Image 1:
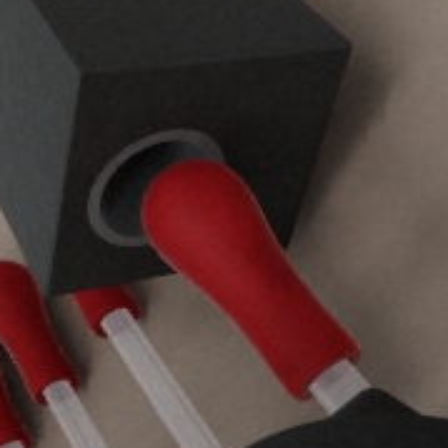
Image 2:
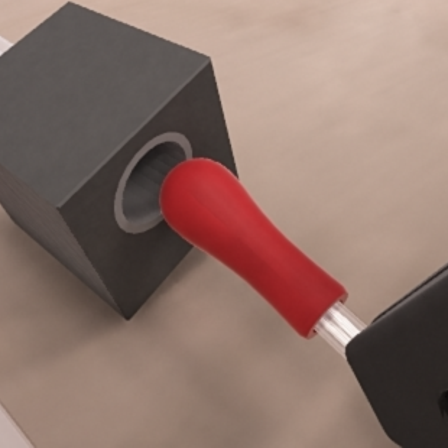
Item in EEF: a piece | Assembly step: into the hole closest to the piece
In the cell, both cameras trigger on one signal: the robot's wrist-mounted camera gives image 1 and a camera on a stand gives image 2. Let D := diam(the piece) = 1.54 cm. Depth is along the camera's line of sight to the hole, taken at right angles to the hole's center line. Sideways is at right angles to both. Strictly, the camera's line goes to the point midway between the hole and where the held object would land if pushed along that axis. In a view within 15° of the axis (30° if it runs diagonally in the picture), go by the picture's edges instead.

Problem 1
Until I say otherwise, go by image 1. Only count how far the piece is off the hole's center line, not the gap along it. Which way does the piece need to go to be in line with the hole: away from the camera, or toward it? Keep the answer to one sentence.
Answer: It needs to go away from the camera.
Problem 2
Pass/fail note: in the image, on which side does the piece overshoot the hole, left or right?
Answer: Right
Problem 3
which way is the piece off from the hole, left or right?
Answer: right
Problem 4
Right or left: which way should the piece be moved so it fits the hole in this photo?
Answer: left
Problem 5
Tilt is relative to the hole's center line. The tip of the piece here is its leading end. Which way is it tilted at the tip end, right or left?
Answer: left
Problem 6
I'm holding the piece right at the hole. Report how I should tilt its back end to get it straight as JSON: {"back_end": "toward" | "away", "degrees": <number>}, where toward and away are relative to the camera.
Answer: {"back_end": "toward", "degrees": 11}
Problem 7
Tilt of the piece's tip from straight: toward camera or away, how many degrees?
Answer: Toward, 11°
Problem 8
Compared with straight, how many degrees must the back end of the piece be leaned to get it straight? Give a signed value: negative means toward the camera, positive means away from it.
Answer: -11°
